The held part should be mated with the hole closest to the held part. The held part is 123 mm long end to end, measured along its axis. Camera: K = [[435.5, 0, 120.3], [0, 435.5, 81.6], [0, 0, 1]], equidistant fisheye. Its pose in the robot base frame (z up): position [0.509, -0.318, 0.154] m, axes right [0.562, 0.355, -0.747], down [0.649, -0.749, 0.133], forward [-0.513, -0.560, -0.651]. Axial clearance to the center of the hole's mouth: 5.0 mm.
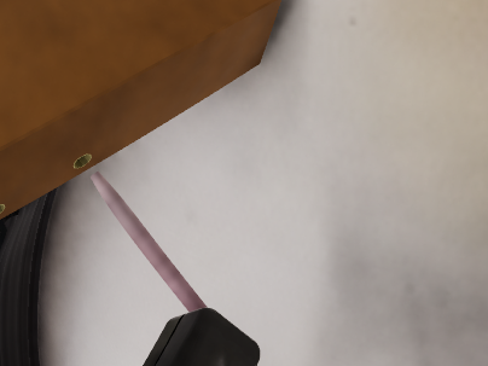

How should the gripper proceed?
Tilt the held part's rear end 16 deg toward the viewer, pivoting on its leading end. Move the held part 0.5 mm to the left. Then push it straight in.
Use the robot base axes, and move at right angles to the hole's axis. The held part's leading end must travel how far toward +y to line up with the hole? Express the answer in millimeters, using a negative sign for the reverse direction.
-0.6
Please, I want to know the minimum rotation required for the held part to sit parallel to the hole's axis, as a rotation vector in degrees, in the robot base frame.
[0, -10, 13]
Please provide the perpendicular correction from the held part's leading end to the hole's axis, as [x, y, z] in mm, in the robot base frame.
[0.0, -0.6, 0.2]
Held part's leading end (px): (94, 174)
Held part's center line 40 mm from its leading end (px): (190, 300)
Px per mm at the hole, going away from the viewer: 1.7
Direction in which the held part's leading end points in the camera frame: [-0.59, -0.76, 0.26]
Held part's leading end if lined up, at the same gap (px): (92, 175)
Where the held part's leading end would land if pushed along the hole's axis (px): (83, 159)
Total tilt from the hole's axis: 16 deg
